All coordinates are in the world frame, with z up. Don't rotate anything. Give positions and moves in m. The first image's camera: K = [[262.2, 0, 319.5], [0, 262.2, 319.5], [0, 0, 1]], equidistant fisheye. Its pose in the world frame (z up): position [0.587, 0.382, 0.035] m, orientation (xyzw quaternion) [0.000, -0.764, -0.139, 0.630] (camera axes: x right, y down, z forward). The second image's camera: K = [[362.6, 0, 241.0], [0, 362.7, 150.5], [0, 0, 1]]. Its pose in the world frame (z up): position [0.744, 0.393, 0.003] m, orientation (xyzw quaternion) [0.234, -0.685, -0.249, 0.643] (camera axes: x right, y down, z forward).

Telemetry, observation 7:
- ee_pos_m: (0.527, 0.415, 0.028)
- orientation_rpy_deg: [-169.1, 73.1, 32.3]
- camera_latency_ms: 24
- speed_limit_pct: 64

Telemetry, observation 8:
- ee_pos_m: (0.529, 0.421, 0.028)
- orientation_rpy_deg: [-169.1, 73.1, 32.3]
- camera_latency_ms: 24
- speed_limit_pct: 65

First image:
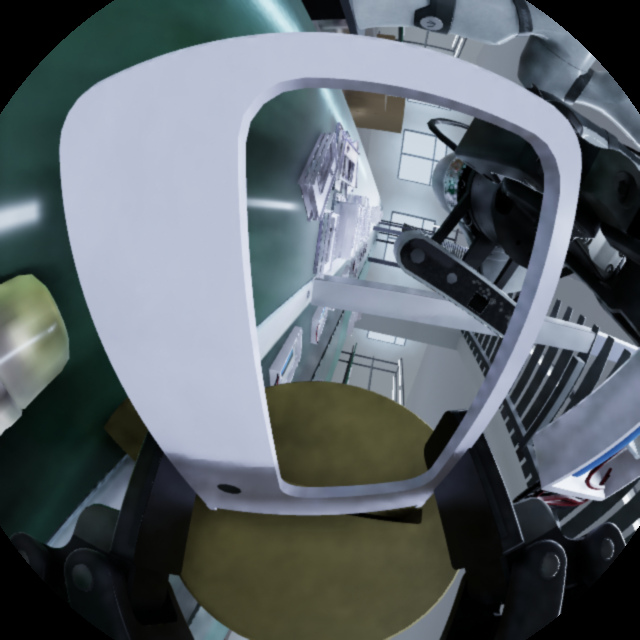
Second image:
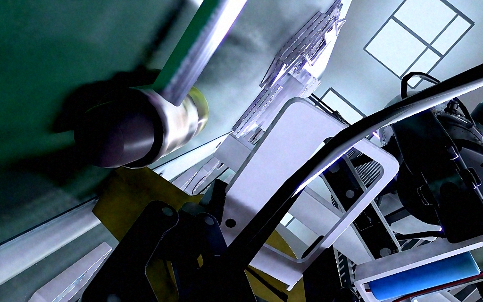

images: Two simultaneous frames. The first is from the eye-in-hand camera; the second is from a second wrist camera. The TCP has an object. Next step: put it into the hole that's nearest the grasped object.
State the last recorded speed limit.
65%

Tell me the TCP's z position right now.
0.028

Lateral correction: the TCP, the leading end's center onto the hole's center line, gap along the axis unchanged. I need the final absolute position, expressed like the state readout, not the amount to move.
(0.525, 0.419, 0.029)

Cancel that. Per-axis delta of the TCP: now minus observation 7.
(0.002, 0.006, 0.000)
